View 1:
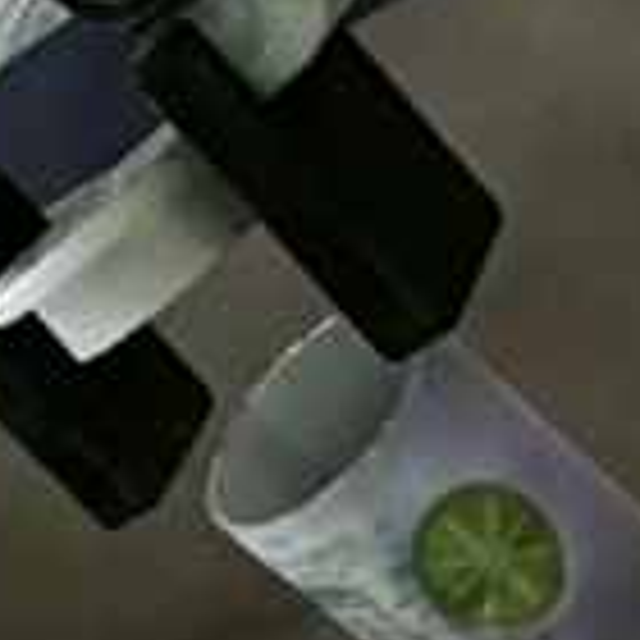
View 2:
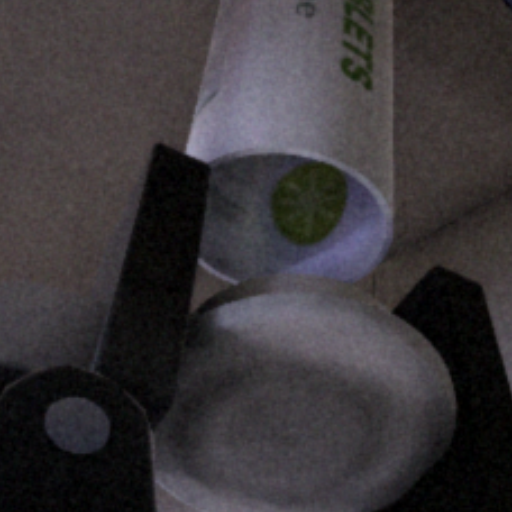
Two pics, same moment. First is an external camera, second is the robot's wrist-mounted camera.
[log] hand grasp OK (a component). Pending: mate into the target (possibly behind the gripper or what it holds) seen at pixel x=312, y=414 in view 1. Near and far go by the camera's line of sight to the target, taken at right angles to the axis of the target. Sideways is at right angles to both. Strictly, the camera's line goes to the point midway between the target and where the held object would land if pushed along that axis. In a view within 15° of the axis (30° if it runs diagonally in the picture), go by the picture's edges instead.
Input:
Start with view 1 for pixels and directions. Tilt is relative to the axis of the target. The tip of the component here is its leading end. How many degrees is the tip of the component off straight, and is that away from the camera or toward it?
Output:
14°, toward the camera
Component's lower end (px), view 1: [183, 267]
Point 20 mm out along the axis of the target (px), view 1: [174, 297]
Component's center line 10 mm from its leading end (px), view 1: [117, 190]
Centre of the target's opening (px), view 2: [282, 230]
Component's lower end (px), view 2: [290, 366]
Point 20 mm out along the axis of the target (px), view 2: [268, 356]
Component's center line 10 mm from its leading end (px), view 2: [293, 430]
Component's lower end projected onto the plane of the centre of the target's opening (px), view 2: [302, 229]
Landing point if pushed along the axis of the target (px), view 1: [331, 393]
